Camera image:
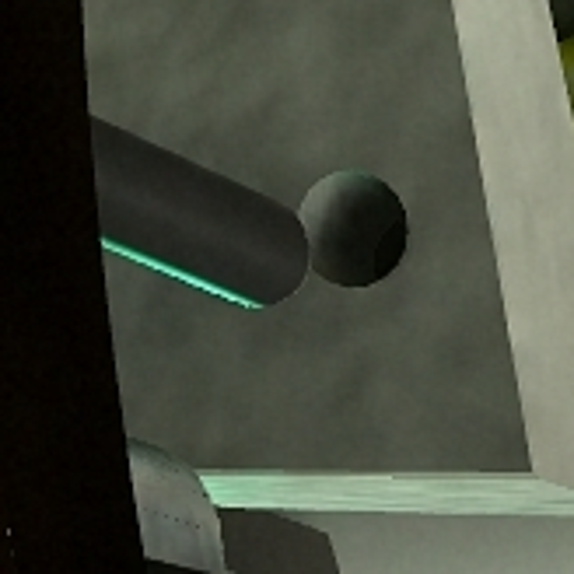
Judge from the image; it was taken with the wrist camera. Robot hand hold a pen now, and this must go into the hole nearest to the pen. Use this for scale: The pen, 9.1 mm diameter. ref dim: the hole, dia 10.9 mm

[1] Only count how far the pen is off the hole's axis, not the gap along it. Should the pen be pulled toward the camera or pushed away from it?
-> pushed
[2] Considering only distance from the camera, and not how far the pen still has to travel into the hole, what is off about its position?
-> It is too close to the camera
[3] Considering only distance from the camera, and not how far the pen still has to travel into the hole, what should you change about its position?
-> Move it farther from the camera
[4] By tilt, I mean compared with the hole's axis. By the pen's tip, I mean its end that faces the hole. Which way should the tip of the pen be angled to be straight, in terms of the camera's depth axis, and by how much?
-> Away from the camera, 13°
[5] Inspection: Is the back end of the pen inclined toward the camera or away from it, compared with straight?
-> The back end is inclined 13° away from the camera.
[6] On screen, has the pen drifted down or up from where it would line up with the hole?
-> Down
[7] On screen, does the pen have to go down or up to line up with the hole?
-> Up
